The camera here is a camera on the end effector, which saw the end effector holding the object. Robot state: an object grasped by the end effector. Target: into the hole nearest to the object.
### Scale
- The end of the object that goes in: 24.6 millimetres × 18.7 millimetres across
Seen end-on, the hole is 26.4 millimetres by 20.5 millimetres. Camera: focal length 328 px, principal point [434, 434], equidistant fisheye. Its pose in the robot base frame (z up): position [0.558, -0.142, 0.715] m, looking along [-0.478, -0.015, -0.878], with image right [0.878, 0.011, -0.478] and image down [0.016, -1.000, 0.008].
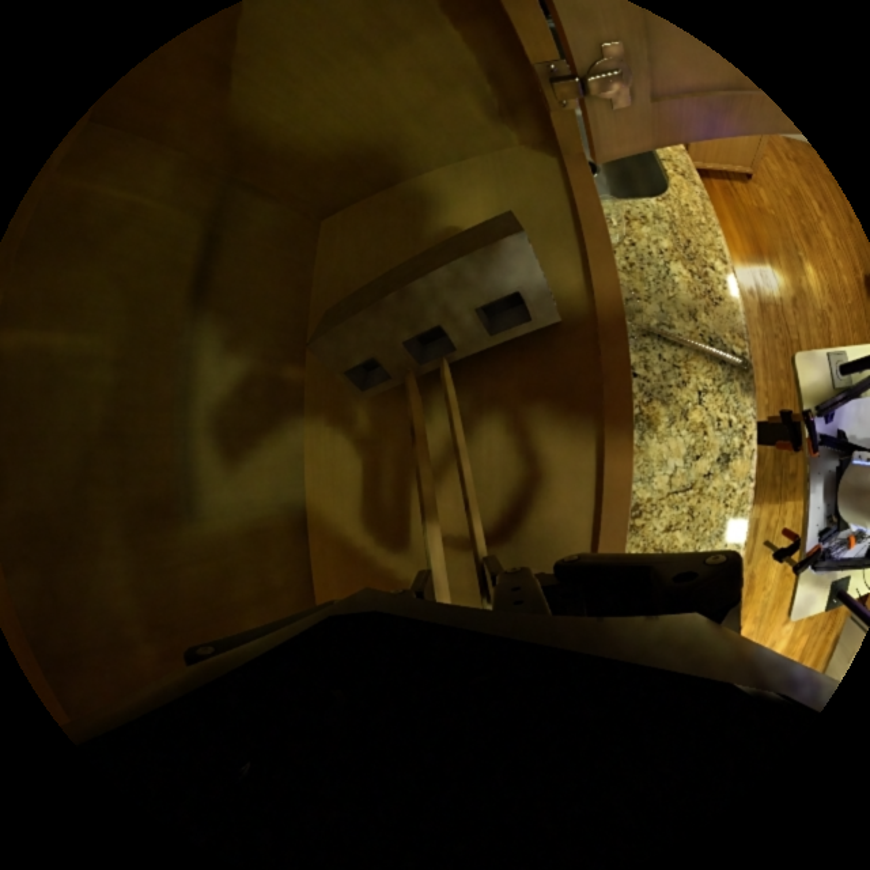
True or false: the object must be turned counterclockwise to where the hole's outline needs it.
True
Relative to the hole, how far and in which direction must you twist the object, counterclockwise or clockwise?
Twist it 9° counterclockwise.
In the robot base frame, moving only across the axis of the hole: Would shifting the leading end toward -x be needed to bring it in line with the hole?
no
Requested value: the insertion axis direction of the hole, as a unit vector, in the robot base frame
[-0.26, 0.78, -0.56]
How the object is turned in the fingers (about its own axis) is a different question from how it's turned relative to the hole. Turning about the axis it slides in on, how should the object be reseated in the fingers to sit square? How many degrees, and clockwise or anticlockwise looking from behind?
14 degrees clockwise
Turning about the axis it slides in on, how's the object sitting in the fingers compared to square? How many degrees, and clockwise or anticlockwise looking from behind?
14 degrees anticlockwise
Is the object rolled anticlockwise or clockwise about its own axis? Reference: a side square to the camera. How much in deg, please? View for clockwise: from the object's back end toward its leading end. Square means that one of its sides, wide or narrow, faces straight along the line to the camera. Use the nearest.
anticlockwise, 16°
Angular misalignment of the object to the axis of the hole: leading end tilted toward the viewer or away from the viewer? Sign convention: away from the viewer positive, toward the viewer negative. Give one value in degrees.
-9
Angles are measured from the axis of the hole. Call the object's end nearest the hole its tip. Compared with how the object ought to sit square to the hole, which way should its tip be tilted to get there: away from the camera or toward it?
Away from the camera
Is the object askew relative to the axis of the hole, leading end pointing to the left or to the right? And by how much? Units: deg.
left, 12°
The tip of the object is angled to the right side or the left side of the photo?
It is angled to the left side.
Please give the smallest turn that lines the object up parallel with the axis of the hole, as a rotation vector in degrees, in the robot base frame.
[-13, -6, -3]
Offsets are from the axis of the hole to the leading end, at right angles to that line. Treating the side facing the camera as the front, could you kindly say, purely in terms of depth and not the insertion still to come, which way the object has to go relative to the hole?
Toward the front
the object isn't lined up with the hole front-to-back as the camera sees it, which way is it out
back, away from the camera
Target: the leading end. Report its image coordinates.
[426, 365]
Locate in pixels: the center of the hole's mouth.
[429, 346]
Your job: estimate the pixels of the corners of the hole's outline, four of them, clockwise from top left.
[400, 342], [440, 324], [457, 349], [419, 366]
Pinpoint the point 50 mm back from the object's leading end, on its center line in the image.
[438, 439]
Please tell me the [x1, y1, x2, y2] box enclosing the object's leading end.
[405, 355, 447, 375]
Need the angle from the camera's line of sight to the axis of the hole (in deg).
37°
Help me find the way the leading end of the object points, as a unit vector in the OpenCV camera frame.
[-0.14, -0.88, 0.45]
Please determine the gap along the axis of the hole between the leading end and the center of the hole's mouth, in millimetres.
2.1 mm
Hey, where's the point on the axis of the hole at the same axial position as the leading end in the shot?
[429, 348]
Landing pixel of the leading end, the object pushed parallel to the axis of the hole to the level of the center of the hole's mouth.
[427, 363]
